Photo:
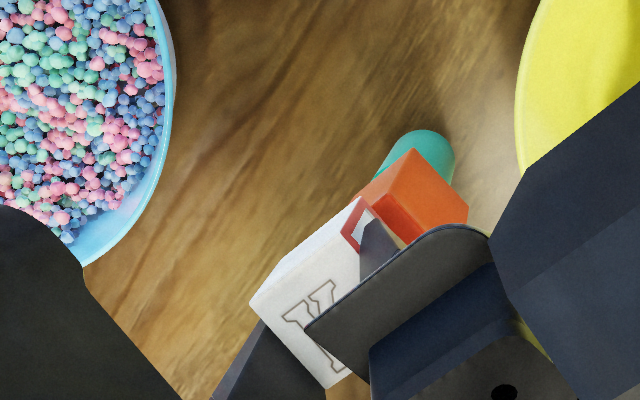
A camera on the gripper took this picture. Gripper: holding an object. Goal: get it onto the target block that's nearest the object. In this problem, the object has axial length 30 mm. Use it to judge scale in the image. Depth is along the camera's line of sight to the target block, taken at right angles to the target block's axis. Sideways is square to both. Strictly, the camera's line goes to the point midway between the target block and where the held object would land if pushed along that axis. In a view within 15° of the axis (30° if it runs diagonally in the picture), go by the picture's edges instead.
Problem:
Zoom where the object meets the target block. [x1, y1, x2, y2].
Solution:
[170, 70, 500, 400]
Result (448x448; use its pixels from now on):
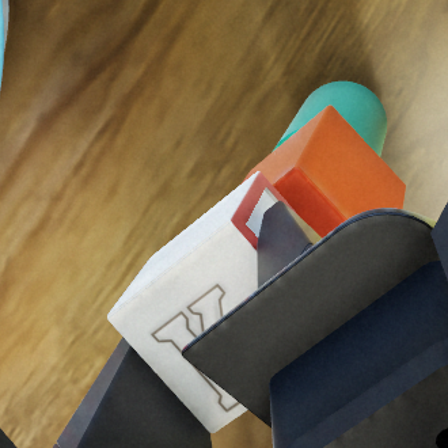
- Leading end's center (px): (250, 267)
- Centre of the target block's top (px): (291, 262)
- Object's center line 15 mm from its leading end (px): (236, 297)
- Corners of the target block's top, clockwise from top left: (192, 250), (296, 163), (395, 274), (286, 354)
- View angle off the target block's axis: 23°
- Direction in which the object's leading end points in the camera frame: [0.22, -0.28, 0.93]
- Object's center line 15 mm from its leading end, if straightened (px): (234, 296)
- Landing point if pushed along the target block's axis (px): (255, 257)
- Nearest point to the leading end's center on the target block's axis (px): (286, 272)
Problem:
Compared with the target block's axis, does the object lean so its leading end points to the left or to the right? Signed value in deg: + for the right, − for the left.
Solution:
-1
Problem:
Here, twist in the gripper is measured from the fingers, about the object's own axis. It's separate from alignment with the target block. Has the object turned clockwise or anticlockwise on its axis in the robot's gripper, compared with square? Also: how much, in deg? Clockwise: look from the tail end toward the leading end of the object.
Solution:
1° clockwise
